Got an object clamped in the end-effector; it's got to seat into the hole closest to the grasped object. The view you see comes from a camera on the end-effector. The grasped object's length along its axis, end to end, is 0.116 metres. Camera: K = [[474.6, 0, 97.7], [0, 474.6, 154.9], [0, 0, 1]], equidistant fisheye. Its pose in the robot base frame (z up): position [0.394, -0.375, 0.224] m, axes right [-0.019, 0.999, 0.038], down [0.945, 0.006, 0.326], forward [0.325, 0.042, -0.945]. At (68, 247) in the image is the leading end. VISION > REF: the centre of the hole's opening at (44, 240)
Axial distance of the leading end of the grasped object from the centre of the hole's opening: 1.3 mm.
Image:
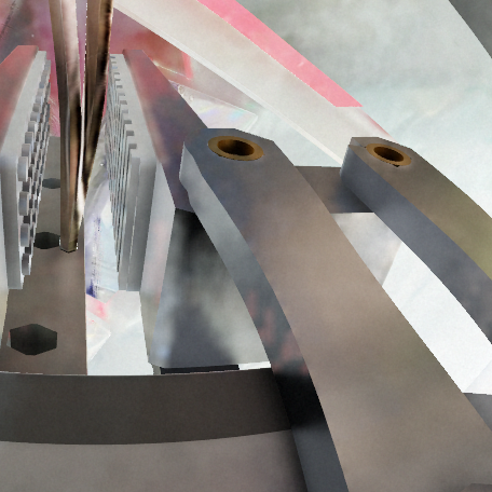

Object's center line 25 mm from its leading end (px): (73, 170)
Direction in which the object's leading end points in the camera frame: [-0.09, 0.87, 0.49]
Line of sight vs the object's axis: 49°
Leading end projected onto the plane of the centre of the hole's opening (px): (68, 251)
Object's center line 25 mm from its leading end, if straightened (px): (71, 162)

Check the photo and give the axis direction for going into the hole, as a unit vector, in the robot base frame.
[1.00, -0.04, 0.00]

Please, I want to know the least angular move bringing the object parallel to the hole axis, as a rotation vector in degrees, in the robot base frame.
[0, -10, 1]

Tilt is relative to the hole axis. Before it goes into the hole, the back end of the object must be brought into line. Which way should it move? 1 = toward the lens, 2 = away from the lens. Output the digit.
2

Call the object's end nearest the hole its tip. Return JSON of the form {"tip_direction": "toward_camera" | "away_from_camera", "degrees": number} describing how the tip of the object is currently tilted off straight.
{"tip_direction": "away_from_camera", "degrees": 10}

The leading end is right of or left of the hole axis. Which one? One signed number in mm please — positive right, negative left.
+6.6

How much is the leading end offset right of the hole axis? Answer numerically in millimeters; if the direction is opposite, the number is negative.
+6.6

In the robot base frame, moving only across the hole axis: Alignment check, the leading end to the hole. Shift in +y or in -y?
-y

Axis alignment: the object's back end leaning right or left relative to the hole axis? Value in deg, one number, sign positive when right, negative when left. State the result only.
+1

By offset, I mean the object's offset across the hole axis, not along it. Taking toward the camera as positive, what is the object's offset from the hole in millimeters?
5.8 mm

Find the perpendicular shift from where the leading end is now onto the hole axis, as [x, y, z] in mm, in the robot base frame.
[-0.3, -6.8, -5.6]

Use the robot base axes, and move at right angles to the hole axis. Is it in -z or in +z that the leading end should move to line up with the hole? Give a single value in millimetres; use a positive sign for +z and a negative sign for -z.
-5.6
